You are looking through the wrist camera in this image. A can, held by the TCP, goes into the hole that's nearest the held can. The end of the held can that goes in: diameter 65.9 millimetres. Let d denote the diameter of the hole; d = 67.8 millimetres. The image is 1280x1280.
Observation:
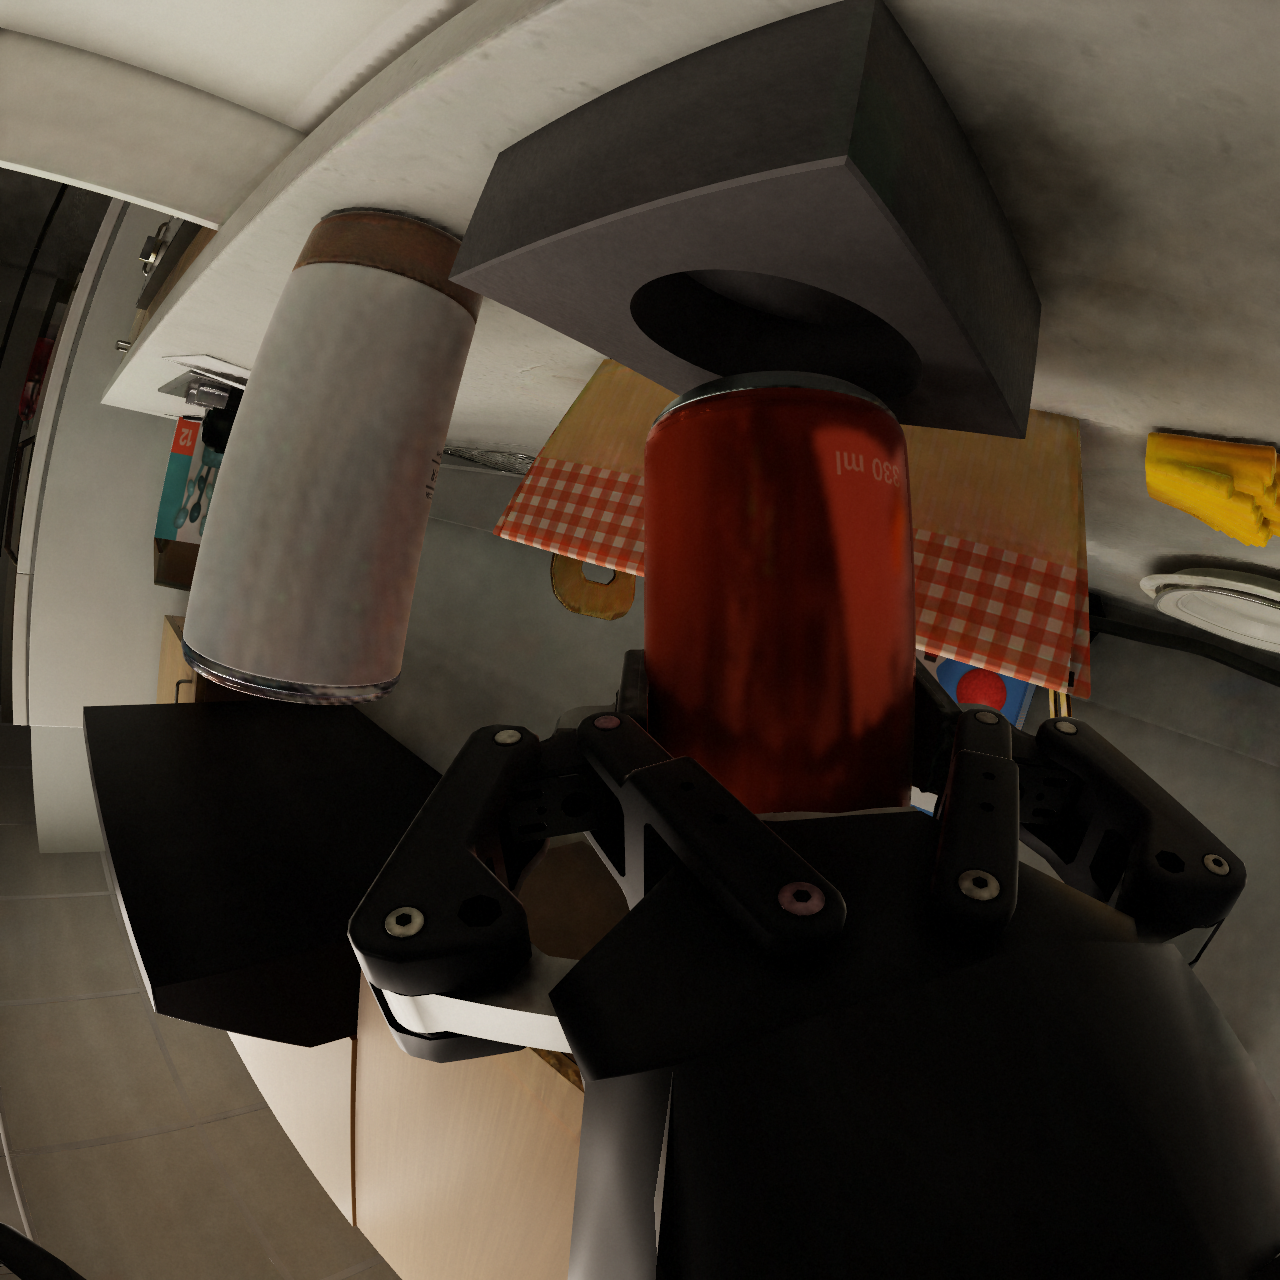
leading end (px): [773, 411]
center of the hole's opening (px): [775, 345]
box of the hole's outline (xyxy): [630, 269, 922, 403]
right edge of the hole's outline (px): [916, 387]
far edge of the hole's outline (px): [765, 390]
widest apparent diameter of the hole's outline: 301 px
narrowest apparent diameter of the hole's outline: 112 px
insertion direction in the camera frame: [0.26, -0.96, -0.11]
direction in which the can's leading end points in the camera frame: [0.00, -1.00, 0.02]
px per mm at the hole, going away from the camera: 1.6
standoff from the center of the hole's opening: 9 mm
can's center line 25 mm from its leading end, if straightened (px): [750, 503]
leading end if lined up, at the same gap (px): [766, 382]
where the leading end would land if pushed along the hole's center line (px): [781, 378]
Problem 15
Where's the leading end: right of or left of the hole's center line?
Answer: right
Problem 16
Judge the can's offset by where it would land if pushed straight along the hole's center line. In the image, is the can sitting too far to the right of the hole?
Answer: Yes
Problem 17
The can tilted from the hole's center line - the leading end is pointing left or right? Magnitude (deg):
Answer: 16 deg left
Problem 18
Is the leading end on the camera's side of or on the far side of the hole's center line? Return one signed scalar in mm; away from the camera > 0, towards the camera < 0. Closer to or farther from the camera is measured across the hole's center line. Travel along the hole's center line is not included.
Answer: 21
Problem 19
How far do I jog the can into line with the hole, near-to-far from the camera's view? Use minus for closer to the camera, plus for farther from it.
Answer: -21 mm
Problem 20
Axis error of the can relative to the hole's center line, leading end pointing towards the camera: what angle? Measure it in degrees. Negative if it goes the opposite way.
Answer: -6
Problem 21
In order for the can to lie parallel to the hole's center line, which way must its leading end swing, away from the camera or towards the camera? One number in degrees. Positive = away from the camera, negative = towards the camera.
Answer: -6
